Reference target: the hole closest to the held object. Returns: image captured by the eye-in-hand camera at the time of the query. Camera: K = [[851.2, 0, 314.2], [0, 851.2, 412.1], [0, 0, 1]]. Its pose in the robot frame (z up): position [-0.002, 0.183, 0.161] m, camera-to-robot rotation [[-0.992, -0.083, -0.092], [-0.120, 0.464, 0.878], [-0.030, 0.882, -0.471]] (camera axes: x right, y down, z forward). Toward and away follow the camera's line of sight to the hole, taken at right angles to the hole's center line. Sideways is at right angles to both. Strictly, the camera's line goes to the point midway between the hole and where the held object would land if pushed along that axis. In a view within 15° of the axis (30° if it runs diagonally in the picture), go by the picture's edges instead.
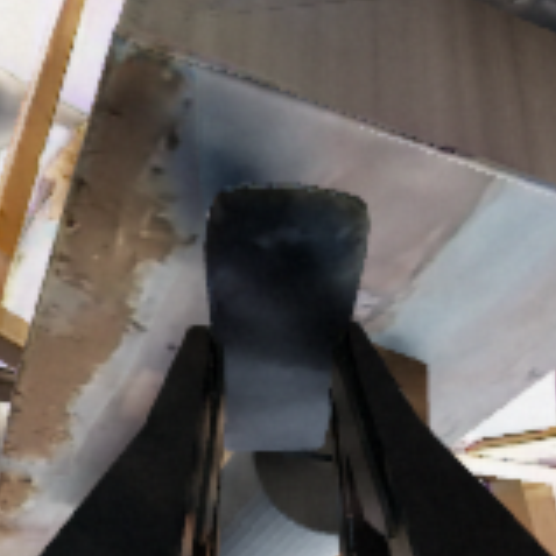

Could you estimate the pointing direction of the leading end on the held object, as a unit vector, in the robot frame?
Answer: [-0.05, 1.00, -0.01]
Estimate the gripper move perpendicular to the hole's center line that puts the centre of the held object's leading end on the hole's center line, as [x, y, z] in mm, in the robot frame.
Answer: [-14.7, 3.7, -2.5]
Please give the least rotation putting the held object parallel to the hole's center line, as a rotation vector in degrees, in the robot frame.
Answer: [0, 0, -17]
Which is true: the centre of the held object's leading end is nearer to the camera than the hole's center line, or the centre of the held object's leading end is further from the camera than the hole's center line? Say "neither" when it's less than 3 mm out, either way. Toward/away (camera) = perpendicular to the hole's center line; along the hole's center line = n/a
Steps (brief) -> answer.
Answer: Leading end at (273, 449), hole at (329, 457)
Gap along the axis ≈ 3.9 mm
Pushed straight in, it lands at (267, 455)
Its miss has a component of 39.3 px nearer to the camera
Scale that way ≈ 3.67 px/mm
Offset = 39.3 / 3.67 = 10.7 mm
So: nearer
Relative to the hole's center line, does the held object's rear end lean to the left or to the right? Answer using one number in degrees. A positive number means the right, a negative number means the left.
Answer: -14
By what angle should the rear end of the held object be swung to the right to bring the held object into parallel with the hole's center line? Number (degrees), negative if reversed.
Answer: +14
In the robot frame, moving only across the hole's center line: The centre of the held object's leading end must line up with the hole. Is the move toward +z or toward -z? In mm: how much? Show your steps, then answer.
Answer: Move to the right ≈ 11.0 mm, along [-0.80, 0.20, 0.57]
Move further from the camera ≈ 10.7 mm, along [-0.55, 0.14, -0.82]
z: 11.0 × 0.57 + 10.7 × -0.82 = -2.5 mm
So: 2.5 mm -z
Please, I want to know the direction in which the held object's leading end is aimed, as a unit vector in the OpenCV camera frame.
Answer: [-0.07, 0.46, 0.89]
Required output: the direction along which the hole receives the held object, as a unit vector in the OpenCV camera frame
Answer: [-0.36, 0.43, 0.83]
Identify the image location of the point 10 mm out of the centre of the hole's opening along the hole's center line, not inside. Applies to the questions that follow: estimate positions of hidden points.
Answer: (345, 440)
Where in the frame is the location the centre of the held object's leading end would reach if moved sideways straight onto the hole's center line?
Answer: (335, 451)
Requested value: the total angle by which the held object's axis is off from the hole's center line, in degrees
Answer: 17
